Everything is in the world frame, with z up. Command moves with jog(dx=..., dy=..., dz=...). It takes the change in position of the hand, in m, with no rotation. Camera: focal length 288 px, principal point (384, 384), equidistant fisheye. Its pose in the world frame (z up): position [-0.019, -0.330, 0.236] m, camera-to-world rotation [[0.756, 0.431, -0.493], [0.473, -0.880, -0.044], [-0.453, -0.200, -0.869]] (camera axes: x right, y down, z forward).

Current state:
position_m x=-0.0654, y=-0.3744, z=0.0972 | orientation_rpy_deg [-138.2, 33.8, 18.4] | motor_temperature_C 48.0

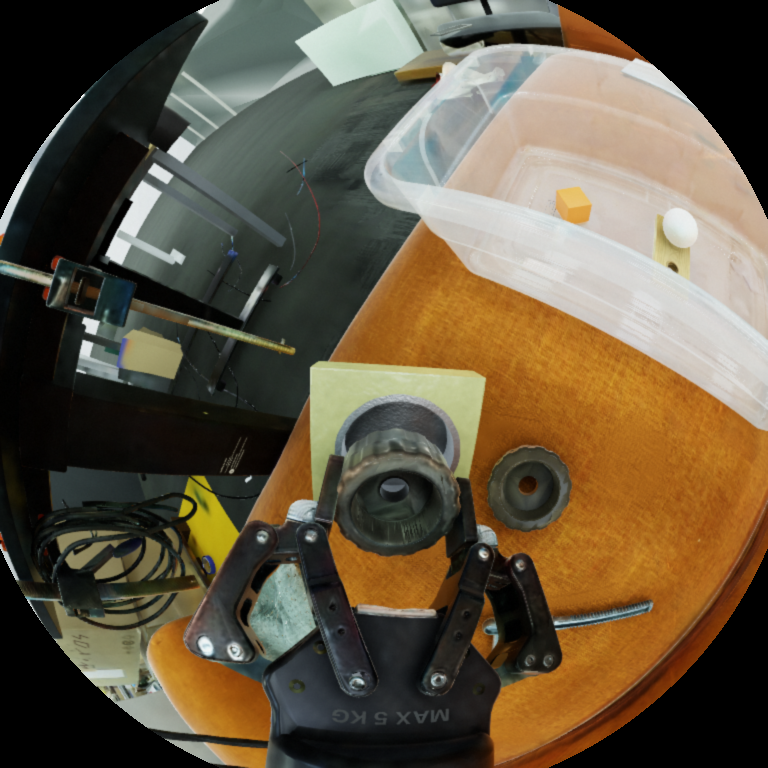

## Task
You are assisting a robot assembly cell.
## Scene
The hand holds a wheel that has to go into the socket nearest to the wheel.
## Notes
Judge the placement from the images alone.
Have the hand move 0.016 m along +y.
jog(dx=0.0000, dy=0.0160, dz=0.0000)

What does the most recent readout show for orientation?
[-138.2, 33.8, 18.4]

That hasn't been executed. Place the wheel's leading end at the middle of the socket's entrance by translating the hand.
jog(dx=-0.0072, dy=0.0111, dz=-0.0072)
